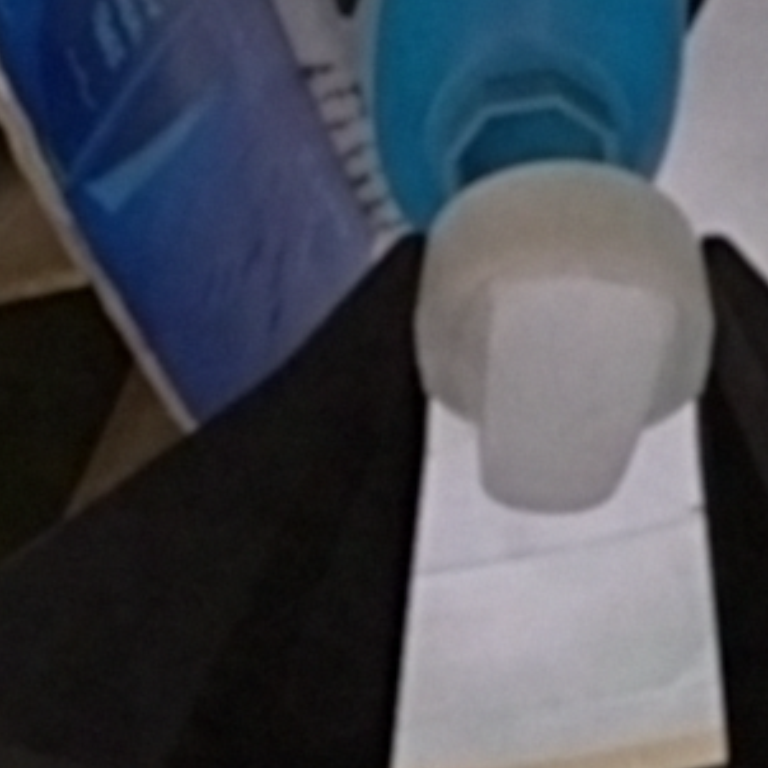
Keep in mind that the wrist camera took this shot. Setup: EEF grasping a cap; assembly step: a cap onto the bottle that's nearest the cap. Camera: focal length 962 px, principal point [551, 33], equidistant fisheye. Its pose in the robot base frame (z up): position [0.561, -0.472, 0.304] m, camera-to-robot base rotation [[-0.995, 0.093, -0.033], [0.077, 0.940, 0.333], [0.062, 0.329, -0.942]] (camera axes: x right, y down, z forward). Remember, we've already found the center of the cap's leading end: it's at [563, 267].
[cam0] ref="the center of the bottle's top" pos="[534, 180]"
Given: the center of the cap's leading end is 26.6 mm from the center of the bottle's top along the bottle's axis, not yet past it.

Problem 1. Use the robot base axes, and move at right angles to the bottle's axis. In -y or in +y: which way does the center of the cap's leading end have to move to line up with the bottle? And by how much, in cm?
0.26 cm +y
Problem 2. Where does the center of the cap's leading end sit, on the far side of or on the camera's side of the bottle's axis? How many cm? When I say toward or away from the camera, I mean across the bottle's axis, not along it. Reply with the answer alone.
0.25 cm to the camera's side
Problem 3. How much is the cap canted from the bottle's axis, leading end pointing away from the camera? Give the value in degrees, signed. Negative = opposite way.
-12
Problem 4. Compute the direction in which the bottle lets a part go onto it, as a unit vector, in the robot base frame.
[0.00, 0.00, -1.00]
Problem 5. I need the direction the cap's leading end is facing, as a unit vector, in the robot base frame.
[-0.08, -0.20, -0.98]
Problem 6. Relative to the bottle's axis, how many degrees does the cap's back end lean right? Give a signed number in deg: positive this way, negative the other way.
-5
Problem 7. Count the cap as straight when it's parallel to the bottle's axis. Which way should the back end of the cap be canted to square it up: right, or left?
It should be canted right.
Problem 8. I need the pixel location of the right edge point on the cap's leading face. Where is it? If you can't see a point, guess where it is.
[700, 257]
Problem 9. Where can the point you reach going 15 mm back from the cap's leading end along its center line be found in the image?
[563, 367]
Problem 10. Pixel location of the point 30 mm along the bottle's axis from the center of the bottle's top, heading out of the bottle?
[546, 303]
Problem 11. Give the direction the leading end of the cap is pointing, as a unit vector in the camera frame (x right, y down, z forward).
[0.01, -0.52, 0.86]
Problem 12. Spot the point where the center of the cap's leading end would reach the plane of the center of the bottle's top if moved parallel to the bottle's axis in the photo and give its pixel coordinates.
[549, 163]
